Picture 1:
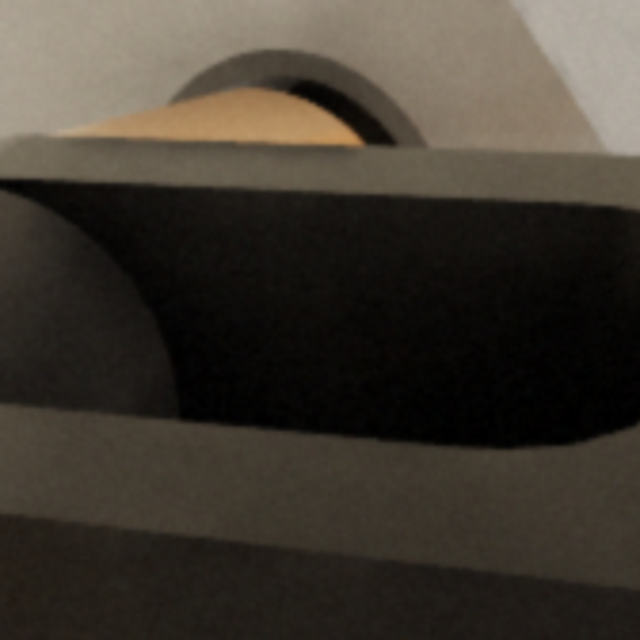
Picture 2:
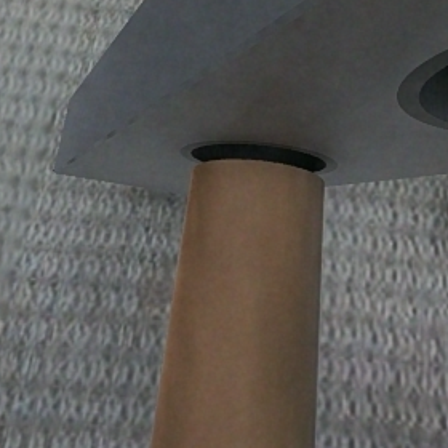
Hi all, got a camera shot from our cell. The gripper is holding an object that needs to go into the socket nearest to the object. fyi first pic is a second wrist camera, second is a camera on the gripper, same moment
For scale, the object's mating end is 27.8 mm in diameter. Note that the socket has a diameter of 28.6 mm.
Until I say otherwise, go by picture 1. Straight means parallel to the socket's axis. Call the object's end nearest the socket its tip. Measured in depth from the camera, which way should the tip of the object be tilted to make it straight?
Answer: Toward the camera
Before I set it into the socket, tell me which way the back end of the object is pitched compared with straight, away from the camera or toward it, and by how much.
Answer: Toward the camera by 3°
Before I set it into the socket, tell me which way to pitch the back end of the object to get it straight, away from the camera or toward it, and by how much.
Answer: Away from the camera by 3°
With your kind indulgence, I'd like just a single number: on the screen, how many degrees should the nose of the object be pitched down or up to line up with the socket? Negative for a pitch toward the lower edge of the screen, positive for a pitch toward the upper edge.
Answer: -2°
